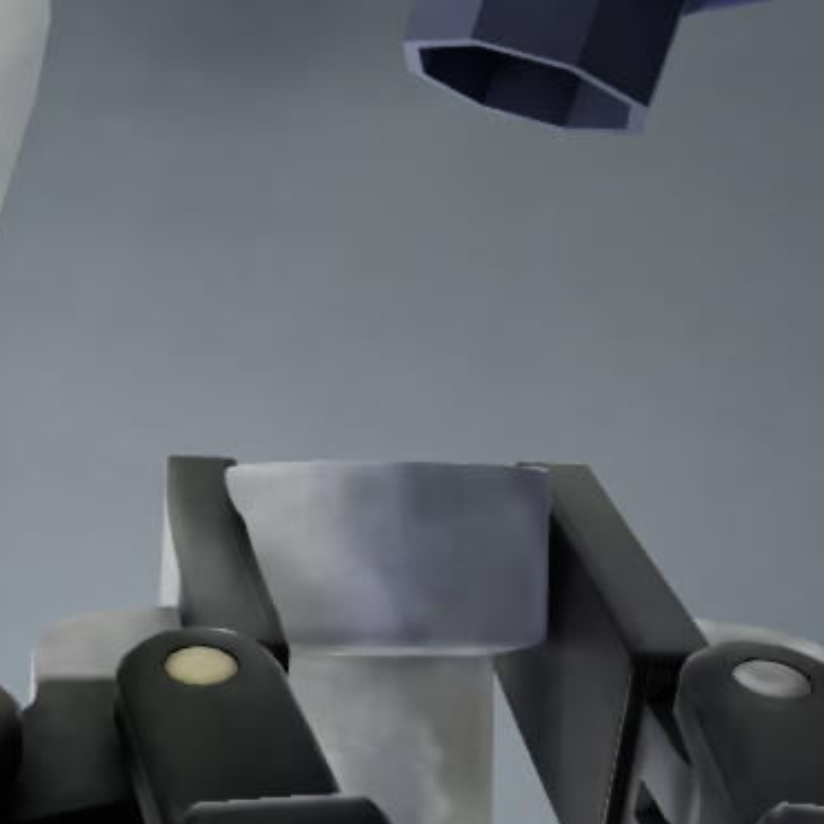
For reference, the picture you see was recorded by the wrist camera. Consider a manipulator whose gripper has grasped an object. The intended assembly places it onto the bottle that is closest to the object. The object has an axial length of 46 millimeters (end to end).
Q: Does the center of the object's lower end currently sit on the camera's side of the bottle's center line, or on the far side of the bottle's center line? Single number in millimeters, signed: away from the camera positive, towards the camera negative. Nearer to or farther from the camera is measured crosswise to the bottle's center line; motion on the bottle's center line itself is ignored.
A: +2.7
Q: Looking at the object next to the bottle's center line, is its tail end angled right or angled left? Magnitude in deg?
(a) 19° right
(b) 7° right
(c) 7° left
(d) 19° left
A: a
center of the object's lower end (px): (386, 469)
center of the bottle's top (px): (523, 88)
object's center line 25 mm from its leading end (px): (385, 752)
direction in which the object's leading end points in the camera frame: [0.02, -1.00, 0.08]
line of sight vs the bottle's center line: 75°
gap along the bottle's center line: 35.5 mm
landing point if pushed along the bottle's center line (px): (517, 95)
